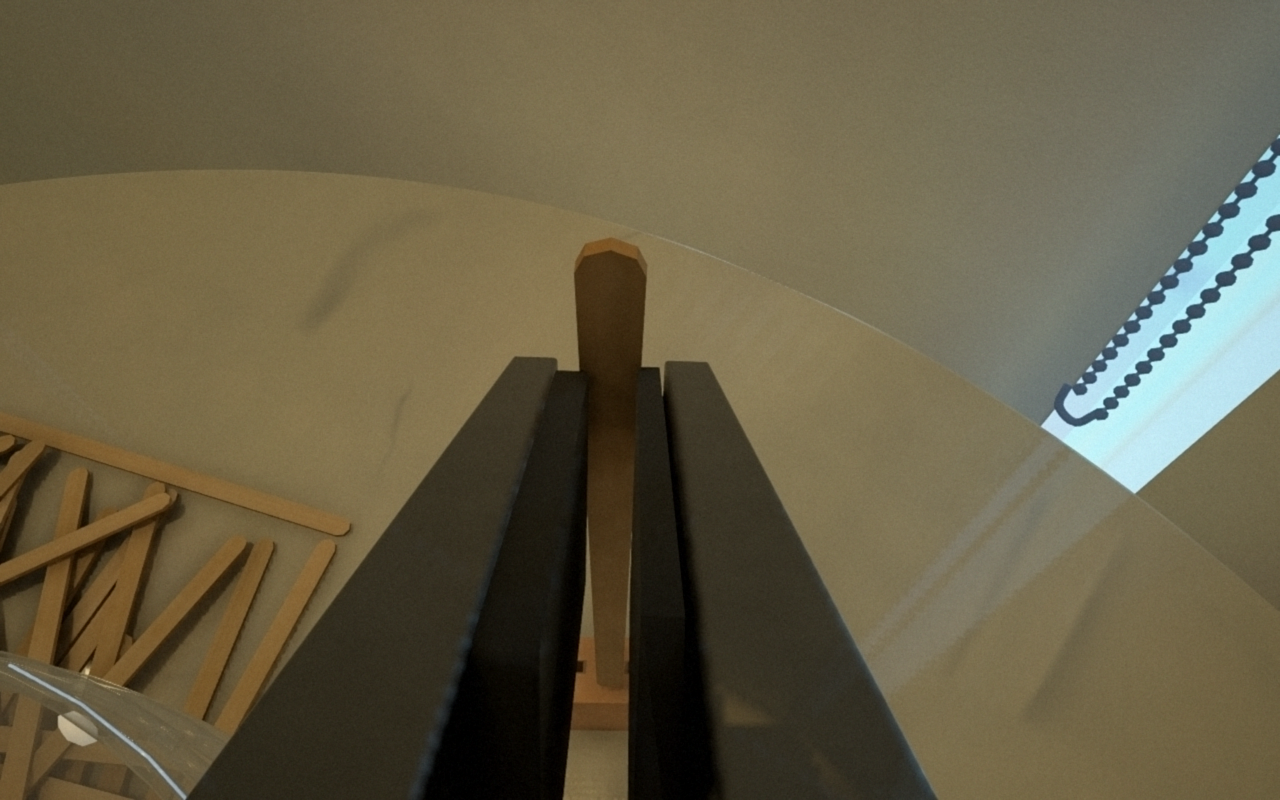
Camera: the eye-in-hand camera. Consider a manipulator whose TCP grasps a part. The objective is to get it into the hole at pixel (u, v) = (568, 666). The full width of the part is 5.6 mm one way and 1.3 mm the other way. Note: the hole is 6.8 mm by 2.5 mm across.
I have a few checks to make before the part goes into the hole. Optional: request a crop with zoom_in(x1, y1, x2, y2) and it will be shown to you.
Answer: zoom_in(530, 590, 740, 800)
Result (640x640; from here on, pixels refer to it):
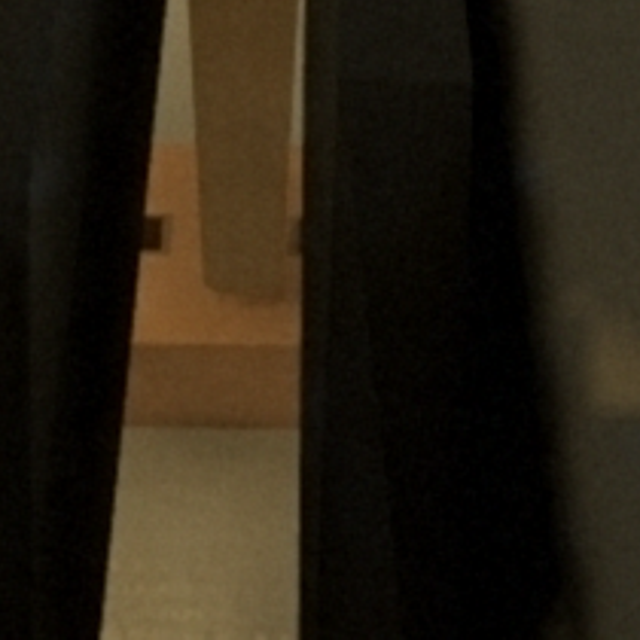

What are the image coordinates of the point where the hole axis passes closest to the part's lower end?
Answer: (114, 224)

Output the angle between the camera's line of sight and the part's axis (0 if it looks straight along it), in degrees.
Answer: 13°

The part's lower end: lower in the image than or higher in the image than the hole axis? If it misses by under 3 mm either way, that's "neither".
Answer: Lower

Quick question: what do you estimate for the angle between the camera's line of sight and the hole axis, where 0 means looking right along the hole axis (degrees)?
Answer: 16°

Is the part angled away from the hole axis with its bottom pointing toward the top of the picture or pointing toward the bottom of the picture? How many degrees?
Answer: Up, 1°

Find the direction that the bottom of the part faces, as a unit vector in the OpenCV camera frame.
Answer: [-0.03, 0.54, 0.84]

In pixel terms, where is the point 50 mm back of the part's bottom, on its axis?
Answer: (243, 72)

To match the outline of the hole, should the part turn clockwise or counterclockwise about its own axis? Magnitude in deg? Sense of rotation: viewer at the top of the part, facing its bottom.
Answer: Counterclockwise, 2°

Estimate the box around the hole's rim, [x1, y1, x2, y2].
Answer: [69, 216, 163, 251]

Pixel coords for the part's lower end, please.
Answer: (243, 287)

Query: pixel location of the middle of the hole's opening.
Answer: (116, 233)

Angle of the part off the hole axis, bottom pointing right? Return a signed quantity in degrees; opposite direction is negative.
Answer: -1

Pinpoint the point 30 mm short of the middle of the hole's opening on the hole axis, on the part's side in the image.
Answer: (92, 104)

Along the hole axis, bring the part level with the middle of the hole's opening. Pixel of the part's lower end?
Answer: (243, 295)
